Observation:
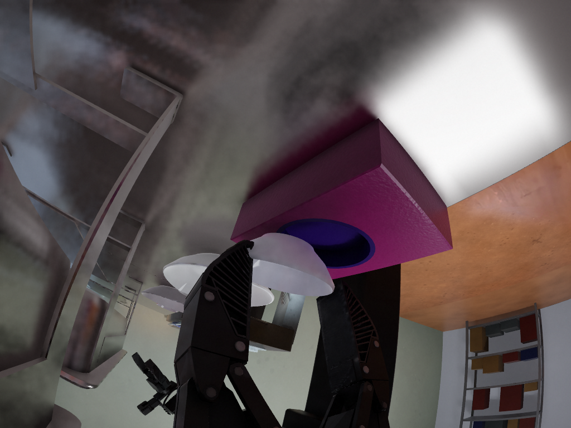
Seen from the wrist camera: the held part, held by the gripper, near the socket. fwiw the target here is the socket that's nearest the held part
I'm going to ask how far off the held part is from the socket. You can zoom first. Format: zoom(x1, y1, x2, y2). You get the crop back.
zoom(150, 80, 440, 370)
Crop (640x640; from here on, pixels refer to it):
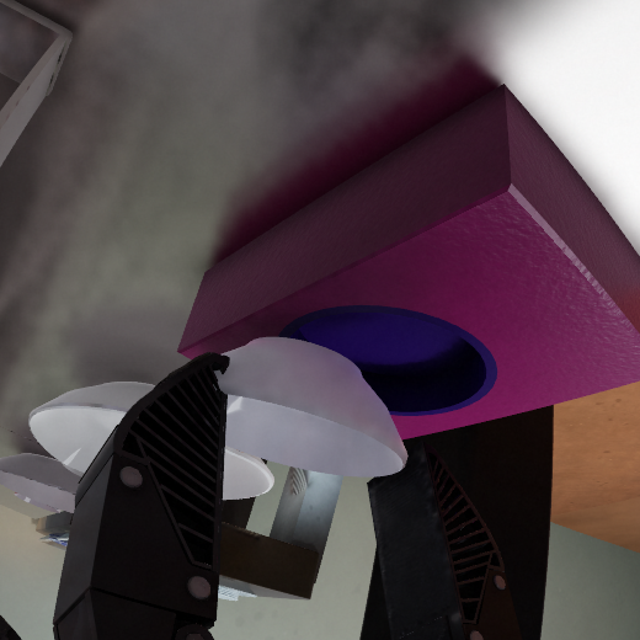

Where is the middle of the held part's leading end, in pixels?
[303, 364]

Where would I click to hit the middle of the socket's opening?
[384, 369]

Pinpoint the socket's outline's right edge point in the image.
[482, 386]

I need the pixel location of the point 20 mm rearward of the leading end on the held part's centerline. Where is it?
[285, 427]

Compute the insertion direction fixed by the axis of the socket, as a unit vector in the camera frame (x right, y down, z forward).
[0.20, -0.81, 0.55]

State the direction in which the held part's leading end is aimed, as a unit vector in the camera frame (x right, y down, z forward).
[0.25, -0.86, 0.45]

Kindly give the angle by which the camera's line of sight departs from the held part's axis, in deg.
69°

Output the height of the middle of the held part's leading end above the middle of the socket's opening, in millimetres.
7.2 mm

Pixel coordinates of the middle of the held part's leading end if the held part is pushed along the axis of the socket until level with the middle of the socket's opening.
[308, 343]

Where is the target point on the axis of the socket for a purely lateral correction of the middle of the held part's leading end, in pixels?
[381, 389]

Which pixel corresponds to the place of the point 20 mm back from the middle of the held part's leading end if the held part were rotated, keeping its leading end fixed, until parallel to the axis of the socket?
[289, 426]

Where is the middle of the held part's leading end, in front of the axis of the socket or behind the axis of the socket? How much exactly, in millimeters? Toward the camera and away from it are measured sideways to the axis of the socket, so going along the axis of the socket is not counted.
In front, 7.2 mm

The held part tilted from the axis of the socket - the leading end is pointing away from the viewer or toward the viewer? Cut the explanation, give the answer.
Toward

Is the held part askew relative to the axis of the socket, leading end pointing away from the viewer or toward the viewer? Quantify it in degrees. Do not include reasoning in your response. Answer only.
Toward, 6°

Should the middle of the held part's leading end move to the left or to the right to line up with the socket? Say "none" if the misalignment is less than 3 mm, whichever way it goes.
Right

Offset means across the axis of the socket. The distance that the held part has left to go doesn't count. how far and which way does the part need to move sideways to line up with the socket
24.6 mm right
